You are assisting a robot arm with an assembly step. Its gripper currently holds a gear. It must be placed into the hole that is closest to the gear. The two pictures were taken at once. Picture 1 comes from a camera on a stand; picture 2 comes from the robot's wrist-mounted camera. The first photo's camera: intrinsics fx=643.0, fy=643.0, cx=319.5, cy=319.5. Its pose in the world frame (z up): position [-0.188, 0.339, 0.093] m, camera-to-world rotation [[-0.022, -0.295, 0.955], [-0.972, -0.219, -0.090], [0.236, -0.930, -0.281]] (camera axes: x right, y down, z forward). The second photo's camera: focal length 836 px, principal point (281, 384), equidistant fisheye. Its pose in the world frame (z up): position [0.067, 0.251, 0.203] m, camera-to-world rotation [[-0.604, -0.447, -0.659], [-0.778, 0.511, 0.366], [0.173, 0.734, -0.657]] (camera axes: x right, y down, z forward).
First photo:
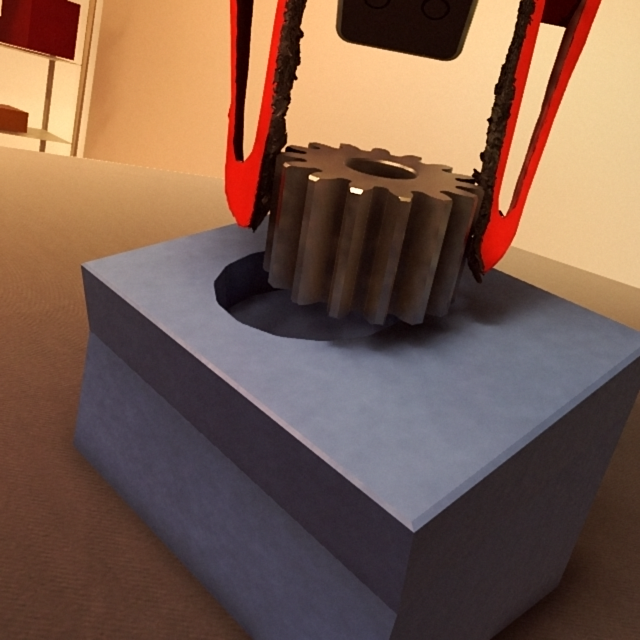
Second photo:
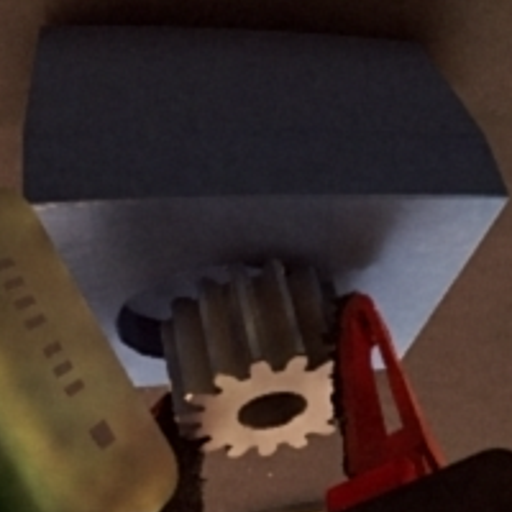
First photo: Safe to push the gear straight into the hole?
No. Tilt the gear's tail end 4.7° left and 4.6° to the near side, pivoting on its leading end. Move the gear 10.2 mm left and 2.4 mm to the far side. Then push it straight in.
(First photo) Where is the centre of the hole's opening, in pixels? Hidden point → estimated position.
(312, 287)
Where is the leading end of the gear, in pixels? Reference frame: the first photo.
(358, 281)
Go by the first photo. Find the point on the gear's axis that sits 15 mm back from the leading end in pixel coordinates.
(371, 216)
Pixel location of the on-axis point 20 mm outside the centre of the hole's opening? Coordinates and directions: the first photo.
(318, 204)
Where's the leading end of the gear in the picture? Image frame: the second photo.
(251, 318)
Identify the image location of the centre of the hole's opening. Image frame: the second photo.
(207, 317)
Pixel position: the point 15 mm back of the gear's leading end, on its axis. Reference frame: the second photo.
(263, 371)
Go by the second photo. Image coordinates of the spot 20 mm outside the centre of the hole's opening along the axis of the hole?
(220, 393)
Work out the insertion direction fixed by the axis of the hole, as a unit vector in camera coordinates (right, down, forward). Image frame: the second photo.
[-0.18, -0.89, 0.41]
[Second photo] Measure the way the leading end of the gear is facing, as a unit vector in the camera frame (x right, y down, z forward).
[-0.20, -0.84, 0.51]
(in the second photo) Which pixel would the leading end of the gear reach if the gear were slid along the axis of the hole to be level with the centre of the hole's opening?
(248, 304)
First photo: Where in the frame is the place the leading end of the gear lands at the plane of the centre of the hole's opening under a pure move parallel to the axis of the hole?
(357, 296)
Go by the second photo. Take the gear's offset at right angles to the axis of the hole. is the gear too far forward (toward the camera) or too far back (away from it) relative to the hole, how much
too far forward, 3.1 mm
